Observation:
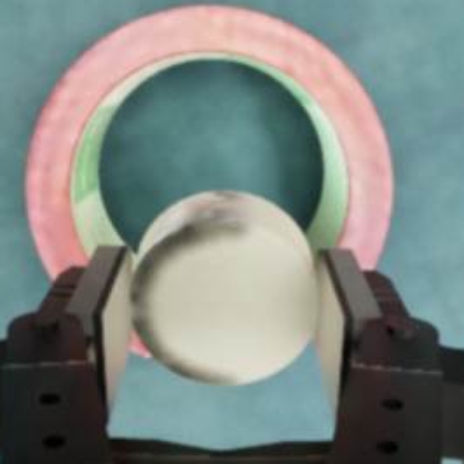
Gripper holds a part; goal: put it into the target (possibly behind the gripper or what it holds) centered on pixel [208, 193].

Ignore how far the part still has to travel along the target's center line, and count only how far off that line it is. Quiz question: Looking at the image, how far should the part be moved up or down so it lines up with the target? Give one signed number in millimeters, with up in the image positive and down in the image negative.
+14.1 mm

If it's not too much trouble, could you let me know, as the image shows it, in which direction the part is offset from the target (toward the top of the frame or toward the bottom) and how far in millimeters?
Toward the bottom of the frame, 14.1 mm

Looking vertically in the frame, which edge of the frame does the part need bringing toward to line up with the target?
The top edge

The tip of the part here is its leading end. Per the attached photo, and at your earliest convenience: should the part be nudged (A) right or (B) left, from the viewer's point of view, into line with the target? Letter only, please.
B

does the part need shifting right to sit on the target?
no

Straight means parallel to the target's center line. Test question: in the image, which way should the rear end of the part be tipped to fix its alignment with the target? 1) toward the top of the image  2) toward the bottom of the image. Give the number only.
1

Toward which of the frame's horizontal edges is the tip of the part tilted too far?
Toward the top edge

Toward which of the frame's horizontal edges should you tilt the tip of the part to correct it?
Toward the bottom edge
